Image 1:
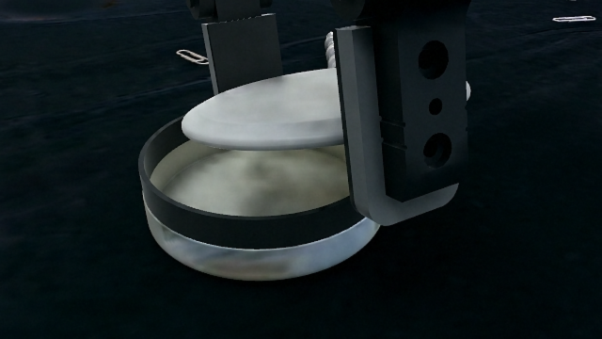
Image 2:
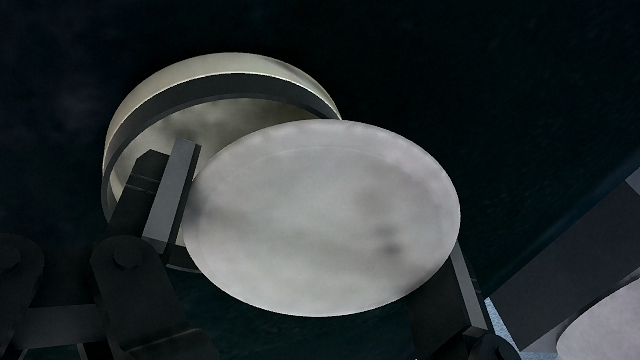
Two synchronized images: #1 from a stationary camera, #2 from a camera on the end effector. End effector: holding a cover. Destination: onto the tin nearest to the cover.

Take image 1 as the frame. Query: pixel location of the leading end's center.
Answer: (323, 106)

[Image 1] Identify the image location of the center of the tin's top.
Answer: (264, 147)

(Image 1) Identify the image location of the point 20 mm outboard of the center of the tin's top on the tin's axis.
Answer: (261, 83)

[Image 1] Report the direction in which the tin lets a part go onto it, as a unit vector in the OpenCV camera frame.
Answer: [0.01, 0.86, 0.51]

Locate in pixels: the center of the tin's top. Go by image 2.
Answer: (238, 199)

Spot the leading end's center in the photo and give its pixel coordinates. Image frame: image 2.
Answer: (321, 232)

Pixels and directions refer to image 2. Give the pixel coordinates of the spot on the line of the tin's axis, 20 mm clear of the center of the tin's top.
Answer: (247, 253)

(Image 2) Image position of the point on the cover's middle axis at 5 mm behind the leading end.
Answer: (321, 245)

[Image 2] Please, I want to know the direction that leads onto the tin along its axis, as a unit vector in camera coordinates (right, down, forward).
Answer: [-0.24, -0.69, 0.68]

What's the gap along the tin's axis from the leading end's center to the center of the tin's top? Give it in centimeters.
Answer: 1.81 cm

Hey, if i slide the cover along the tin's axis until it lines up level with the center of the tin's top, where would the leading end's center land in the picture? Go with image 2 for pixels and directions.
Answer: (306, 185)

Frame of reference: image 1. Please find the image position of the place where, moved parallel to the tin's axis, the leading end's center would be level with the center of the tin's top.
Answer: (322, 165)

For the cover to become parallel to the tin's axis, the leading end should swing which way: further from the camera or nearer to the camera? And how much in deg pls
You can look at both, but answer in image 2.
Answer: nearer, 6°

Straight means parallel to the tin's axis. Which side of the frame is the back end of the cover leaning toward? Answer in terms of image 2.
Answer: Left

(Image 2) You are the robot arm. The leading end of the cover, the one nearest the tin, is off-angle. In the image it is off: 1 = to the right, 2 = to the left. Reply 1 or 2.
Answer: 1

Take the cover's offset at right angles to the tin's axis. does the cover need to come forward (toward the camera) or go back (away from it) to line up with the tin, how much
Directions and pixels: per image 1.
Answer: back, 11.6 mm

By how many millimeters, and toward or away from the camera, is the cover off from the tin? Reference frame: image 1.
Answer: 11.6 mm toward the camera.
